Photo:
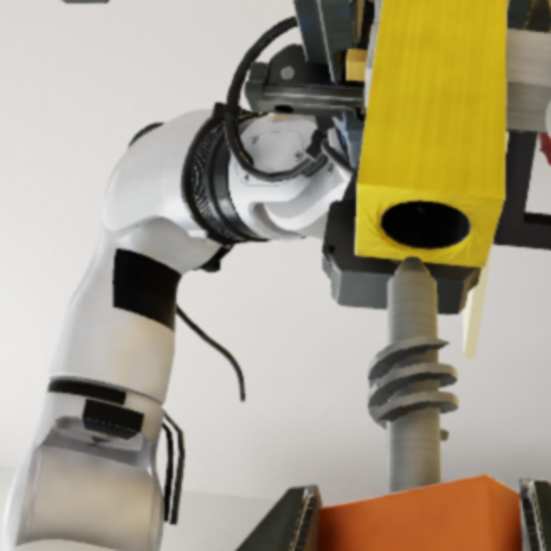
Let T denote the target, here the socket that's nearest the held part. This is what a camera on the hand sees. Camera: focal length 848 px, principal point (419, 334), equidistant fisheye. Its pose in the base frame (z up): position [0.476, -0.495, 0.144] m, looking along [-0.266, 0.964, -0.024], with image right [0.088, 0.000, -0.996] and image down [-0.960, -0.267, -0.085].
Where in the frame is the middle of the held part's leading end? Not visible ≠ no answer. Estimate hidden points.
(412, 259)
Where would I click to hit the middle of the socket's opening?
(424, 228)
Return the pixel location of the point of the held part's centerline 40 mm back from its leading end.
(414, 529)
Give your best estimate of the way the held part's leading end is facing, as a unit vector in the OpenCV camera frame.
[-0.01, -0.87, 0.49]
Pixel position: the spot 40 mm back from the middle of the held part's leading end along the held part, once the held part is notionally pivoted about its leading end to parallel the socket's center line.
(393, 533)
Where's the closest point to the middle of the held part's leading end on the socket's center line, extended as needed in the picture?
(423, 246)
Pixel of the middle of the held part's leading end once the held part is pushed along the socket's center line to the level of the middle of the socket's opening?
(413, 241)
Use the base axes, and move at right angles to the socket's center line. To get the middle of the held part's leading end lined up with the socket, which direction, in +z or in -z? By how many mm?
-z, 1.4 mm
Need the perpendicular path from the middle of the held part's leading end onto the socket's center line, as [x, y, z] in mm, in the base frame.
[2.5, -2.9, -1.4]
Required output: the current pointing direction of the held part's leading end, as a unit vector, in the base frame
[0.71, 0.70, 0.07]
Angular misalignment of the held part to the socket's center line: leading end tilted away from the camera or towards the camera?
Away
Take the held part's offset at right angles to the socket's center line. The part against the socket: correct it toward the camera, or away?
toward the camera
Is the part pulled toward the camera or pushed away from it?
pushed
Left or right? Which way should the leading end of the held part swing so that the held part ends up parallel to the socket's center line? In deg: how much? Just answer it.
Right, 4°
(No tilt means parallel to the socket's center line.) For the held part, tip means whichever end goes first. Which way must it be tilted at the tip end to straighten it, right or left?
right
